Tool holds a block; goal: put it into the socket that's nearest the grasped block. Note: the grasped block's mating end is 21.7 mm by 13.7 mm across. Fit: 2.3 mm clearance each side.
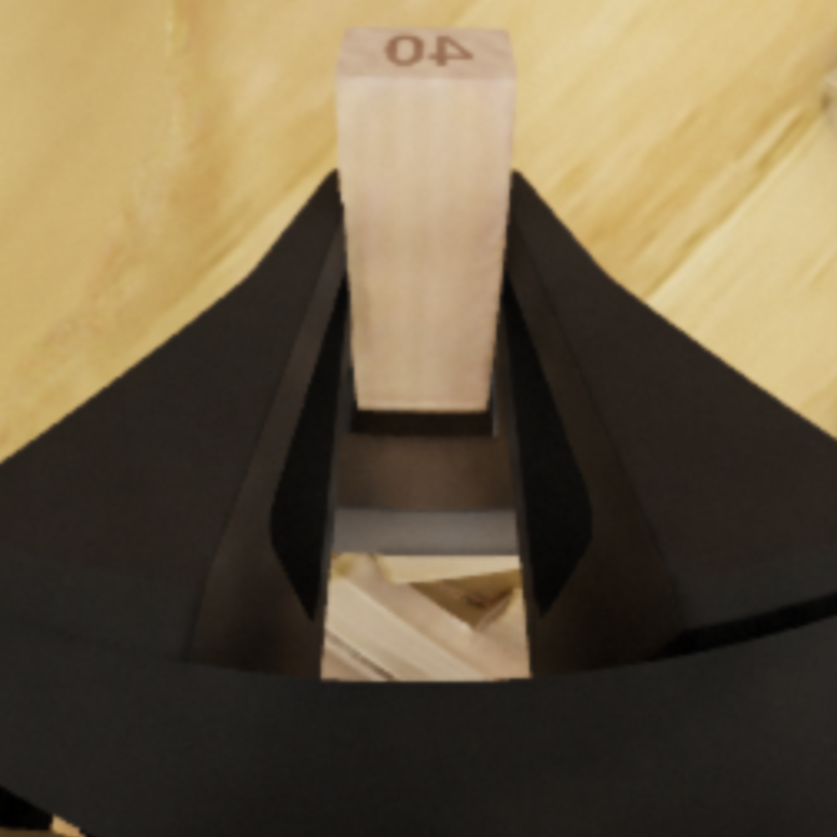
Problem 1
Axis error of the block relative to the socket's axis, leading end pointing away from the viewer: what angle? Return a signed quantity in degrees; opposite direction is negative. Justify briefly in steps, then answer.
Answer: If it were straight, the block would be seen about 30° from end-on
It's seen about 37° from end-on
Its back end leans 37 - 30 = 7° away from the viewer, so its leading end points toward the viewer
Final answer: -7
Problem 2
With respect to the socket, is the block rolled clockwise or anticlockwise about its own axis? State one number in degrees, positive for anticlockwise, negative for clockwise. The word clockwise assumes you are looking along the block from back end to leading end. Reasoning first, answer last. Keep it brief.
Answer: Across its leading end, its midline runs from (360, 380) to (485, 382)
Matched to the socket, that would run from (360, 380) to (485, 382)
So it's rolled about 0°
Final answer: 0
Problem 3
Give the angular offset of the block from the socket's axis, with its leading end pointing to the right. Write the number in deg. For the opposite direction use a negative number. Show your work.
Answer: Leading end at (422, 382)
50 mm back along its center line: (425, 156)
If it were straight, that would be at (423, 184)
The difference has a component of 2.2 px to the right
At about 7.7 px/mm, that's 2.2 / 7.7 = 0.3 mm
Its back end leans asin(0.3 / 50) = 0° that way
Final answer: 0
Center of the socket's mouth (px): (421, 393)
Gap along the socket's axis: 3.8 mm
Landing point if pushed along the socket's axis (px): (422, 392)
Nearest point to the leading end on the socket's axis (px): (421, 382)
